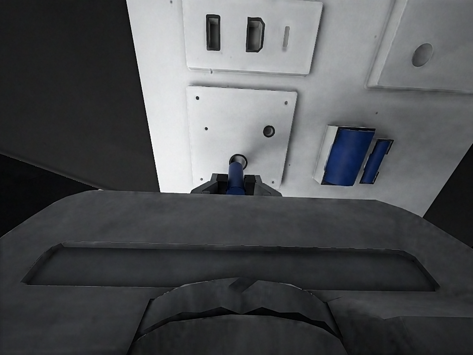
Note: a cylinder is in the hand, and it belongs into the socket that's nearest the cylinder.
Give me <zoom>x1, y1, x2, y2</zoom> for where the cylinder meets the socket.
<zoom>180, 110, 280, 210</zoom>
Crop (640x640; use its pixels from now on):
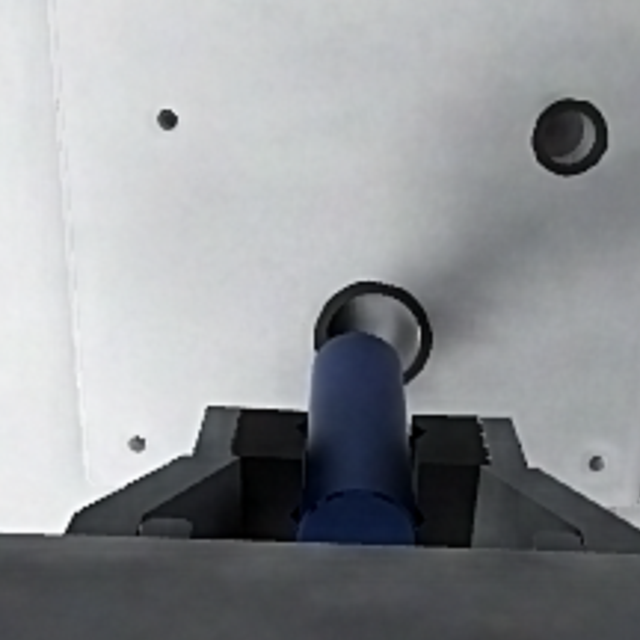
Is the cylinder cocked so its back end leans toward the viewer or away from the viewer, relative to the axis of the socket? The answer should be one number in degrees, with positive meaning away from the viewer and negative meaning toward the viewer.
7
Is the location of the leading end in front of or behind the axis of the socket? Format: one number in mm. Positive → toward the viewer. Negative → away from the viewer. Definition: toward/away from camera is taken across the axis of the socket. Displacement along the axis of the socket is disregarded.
-2.9
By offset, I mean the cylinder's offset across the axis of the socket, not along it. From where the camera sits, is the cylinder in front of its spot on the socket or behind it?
behind
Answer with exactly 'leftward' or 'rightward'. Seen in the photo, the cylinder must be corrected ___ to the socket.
rightward
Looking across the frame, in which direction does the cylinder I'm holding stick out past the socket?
To the left.
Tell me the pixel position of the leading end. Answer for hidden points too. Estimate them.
(357, 372)
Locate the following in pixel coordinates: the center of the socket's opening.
(373, 340)
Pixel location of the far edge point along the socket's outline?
(374, 385)
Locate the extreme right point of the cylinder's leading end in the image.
(402, 371)
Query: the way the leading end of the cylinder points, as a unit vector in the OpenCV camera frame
[-0.01, -0.51, 0.86]
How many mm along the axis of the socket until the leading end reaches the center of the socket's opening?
9.3 mm
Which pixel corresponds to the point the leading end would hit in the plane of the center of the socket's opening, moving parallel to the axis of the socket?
(357, 355)
